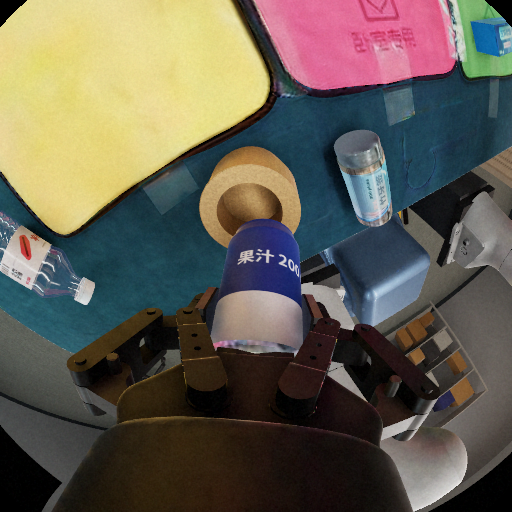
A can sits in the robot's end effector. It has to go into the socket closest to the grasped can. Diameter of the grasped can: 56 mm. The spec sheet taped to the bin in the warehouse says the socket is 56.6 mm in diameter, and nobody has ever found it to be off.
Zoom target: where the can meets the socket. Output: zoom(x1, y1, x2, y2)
zoom(110, 130, 390, 410)
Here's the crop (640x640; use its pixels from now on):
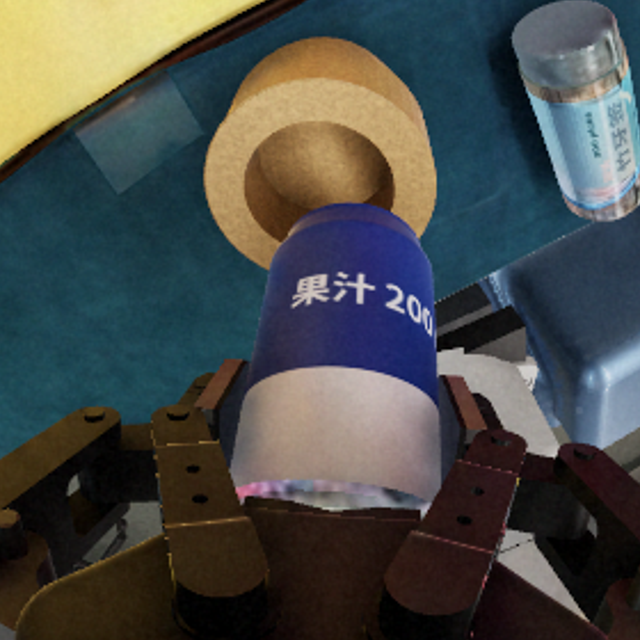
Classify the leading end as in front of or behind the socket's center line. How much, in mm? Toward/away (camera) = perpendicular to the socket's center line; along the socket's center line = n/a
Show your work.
Leading end at (352, 255), socket at (318, 191)
Gap along the axis ≈ 18.3 mm
Pushed straight in, it lands at (354, 227)
Its miss has a component of 31.9 px away from the viewer
Scale that way ≈ 2.26 px/mm
Offset = 31.9 / 2.26 = 14.1 mm
Answer: Behind, 14.1 mm
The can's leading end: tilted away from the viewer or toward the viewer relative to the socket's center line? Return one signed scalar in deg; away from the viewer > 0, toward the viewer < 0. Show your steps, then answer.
If it were straight, the can would be seen about 36° from end-on
It's seen about 45° from end-on
Its rear end leans 45 - 36 = 9° away from the viewer, so its leading end points toward the viewer
Answer: -9
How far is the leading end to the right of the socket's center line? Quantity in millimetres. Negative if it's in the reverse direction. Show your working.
Leading end at (352, 255), socket at (318, 191)
Gap along the axis ≈ 18.3 mm
Pushed straight in, it lands at (354, 227)
Its miss has a component of 39.7 px to the right
Scale that way ≈ 2.64 px/mm
Offset = 39.7 / 2.64 = 15.0 mm
Answer: 15.0
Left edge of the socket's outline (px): (243, 184)
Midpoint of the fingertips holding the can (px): (341, 402)
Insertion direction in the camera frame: [0.06, -0.63, 0.77]
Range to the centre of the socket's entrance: 20.2 cm
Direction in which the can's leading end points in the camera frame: [0.08, -0.75, 0.66]
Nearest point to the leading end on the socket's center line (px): (313, 217)
